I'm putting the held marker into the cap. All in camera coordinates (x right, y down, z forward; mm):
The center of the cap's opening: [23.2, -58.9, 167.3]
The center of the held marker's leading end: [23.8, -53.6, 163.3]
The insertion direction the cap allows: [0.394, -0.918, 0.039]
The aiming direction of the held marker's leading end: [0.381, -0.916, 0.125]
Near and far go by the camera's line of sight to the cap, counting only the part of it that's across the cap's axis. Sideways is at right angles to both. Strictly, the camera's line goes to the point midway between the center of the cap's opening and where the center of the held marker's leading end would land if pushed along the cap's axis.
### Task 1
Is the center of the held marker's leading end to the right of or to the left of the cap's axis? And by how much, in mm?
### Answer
2.6 mm right
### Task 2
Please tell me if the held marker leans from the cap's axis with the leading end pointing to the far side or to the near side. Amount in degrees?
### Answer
5° to the far side
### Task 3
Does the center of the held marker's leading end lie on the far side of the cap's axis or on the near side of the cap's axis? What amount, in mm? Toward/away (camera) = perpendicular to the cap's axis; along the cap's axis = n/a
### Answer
3.8 mm to the near side
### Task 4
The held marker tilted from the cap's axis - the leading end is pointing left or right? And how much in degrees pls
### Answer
1° left
